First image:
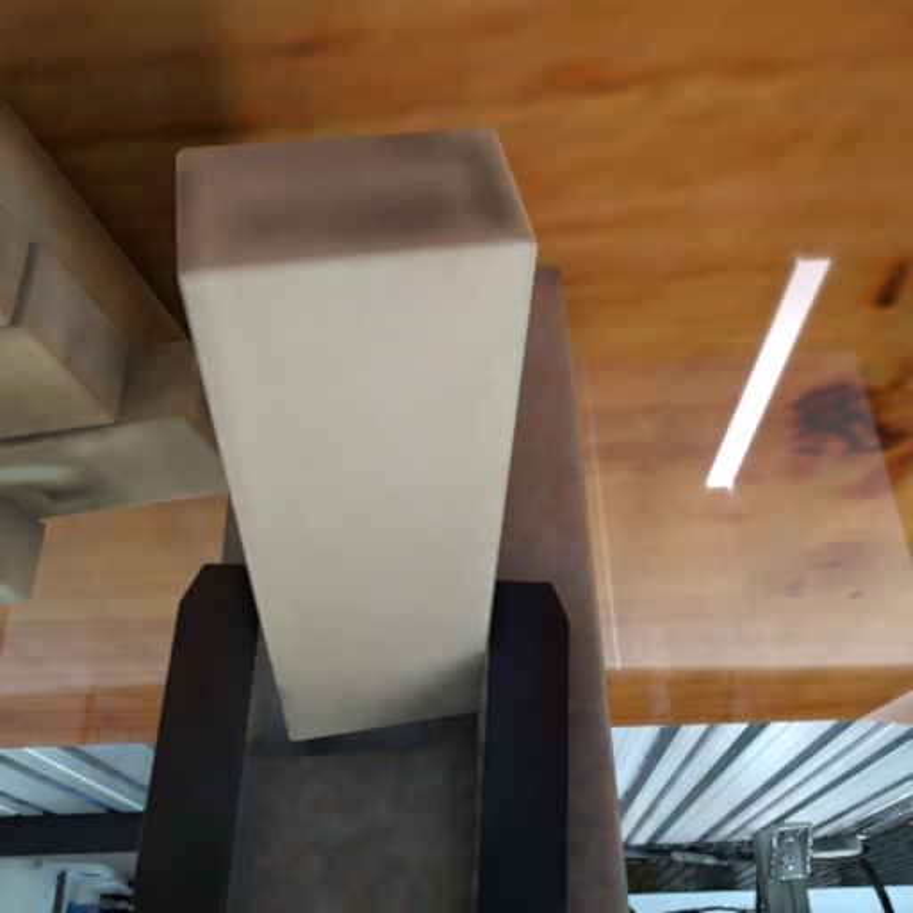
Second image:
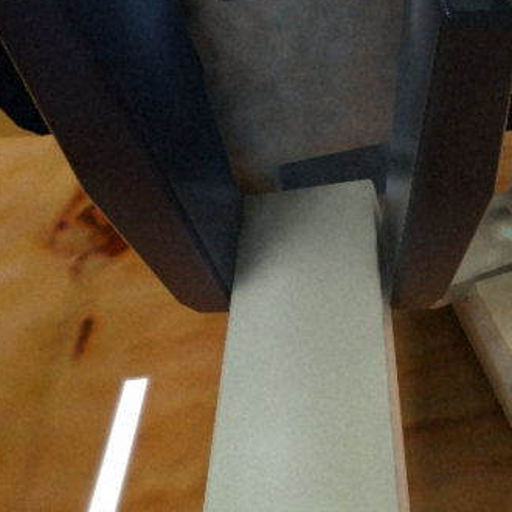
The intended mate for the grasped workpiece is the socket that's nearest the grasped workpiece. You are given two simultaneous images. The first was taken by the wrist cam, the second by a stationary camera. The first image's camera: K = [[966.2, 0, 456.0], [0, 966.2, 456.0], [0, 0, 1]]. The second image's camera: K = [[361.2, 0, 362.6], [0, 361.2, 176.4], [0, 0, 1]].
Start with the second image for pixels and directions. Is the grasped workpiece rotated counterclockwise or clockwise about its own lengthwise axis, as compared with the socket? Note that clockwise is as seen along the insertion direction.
counterclockwise
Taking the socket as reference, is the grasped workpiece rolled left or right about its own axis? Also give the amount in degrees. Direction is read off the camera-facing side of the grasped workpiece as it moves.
left, 10 degrees
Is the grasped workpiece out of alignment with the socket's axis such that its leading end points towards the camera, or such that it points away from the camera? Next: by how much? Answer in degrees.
towards, 9 degrees
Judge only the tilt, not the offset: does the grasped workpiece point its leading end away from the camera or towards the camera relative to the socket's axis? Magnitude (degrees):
towards, 9 degrees
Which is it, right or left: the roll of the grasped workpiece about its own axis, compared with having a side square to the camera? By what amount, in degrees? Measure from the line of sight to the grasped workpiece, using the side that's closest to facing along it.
left, 16 degrees
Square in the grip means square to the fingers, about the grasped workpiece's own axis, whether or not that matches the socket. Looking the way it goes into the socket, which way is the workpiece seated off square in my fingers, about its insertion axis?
Counterclockwise
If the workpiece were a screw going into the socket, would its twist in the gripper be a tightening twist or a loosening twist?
It would be a loosening twist of 10 degrees.
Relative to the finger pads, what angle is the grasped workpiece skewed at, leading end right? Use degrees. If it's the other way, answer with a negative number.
-1
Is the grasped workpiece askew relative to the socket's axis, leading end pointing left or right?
right
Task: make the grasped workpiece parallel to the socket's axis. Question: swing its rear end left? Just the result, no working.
no
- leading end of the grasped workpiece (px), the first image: (377, 675)
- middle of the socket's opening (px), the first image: (345, 693)
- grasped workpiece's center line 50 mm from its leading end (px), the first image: (363, 424)
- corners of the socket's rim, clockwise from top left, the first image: (259, 644), (436, 629), (438, 747), (251, 760)
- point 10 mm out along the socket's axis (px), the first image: (323, 672)
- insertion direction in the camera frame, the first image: [0.18, 0.48, 0.86]
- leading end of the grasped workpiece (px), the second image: (317, 204)
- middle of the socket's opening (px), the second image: (339, 180)
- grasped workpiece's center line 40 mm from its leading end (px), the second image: (314, 457)
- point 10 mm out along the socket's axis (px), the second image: (351, 217)
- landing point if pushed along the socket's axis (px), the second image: (313, 188)
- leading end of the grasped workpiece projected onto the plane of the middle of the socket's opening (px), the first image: (385, 684)
